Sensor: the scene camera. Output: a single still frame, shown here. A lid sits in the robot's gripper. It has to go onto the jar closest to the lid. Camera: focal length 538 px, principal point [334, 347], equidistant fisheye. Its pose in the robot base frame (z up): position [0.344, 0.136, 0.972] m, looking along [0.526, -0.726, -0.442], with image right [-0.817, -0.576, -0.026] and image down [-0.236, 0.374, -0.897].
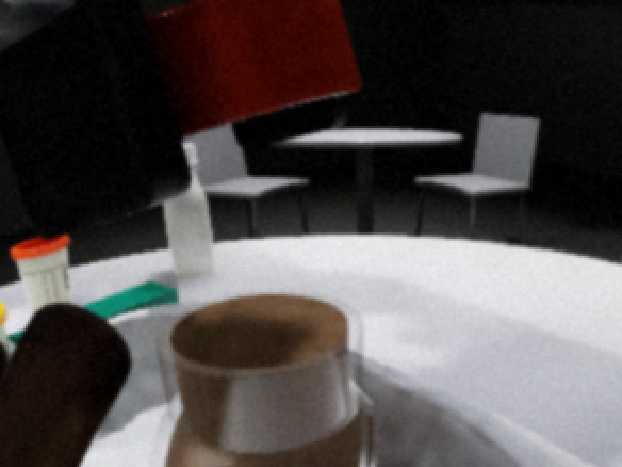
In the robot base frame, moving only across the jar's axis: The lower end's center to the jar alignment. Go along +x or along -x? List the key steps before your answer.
Move right ≈ 3.6 mm, along [-0.70, -0.72, 0.00]
Move to the far side ≈ 5.9 mm, along [0.72, -0.70, 0.00]
x: 3.6 × -0.7 + 5.9 × 0.72 = 1.7 mm
So: +x
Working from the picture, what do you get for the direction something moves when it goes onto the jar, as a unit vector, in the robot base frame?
[0.00, 0.00, -1.00]
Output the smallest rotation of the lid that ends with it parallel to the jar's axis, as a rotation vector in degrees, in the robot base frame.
[7, -10, 0]
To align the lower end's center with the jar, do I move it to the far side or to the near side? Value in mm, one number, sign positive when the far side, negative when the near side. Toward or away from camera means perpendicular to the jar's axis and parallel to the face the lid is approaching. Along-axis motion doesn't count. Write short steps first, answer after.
Lower end at [220, 125], jar at [258, 324]
Gap along the axis ≈ 35.8 mm
Pushed straight on, it lands at [239, 340]
Its miss has a component of 13.6 px to the near side
Scale that way ≈ 2.31 px/mm
Offset = 13.6 / 2.31 = 5.9 mm
So: 5.9
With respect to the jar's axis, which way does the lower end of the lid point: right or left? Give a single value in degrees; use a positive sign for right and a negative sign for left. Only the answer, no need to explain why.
12
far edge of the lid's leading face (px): [224, 125]
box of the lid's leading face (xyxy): [82, 89, 361, 173]
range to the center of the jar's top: 9.8 cm
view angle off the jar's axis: 67°
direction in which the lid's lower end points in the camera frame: [0.24, 0.87, 0.43]
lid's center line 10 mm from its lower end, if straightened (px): [217, 61]
